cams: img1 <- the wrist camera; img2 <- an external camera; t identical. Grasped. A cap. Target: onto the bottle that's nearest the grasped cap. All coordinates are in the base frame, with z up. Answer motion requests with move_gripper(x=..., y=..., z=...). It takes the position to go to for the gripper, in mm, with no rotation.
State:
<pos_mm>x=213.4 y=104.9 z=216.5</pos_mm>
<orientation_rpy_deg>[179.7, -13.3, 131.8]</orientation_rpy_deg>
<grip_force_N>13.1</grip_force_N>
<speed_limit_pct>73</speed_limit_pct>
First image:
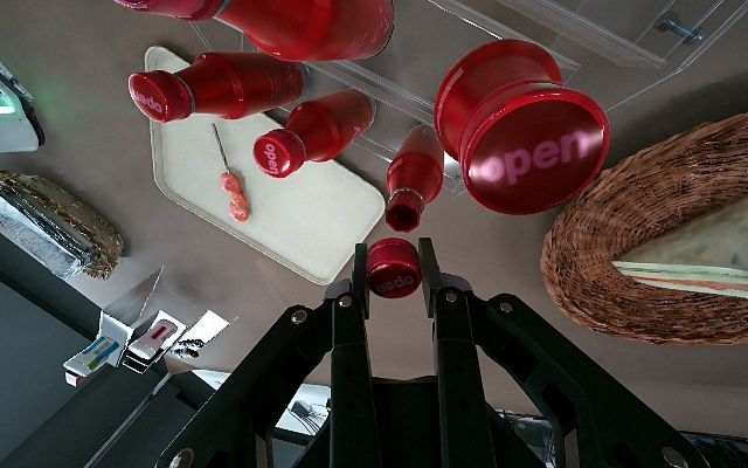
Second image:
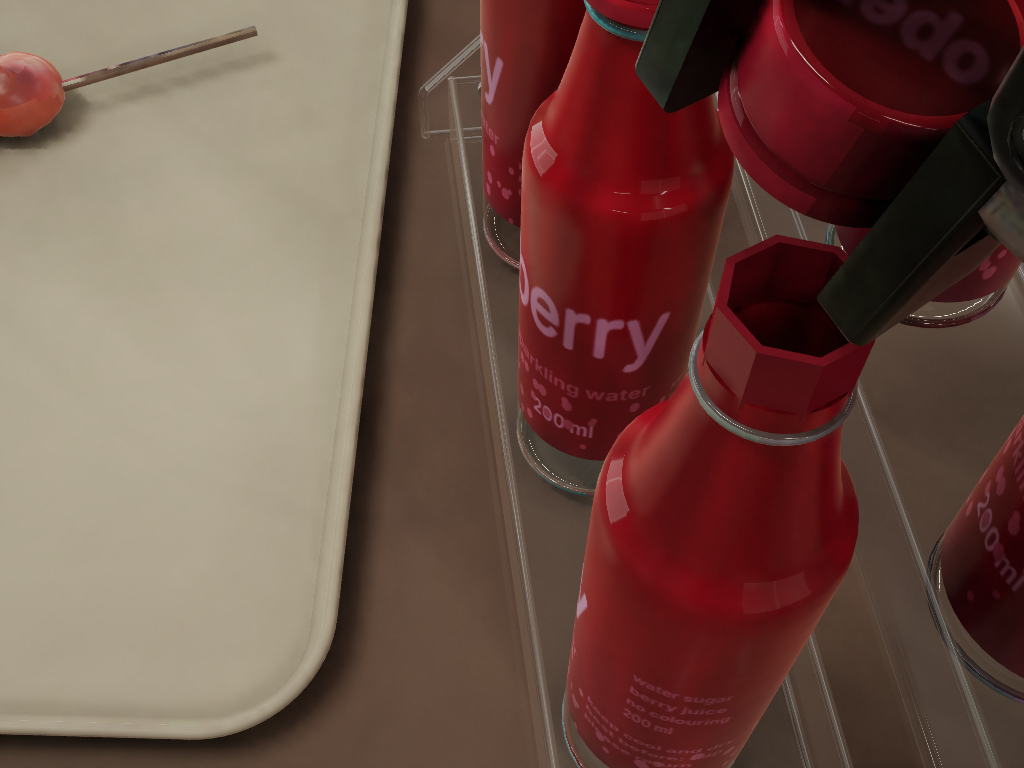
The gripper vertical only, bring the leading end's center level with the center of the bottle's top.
move_gripper(x=213.4, y=104.9, z=180.4)
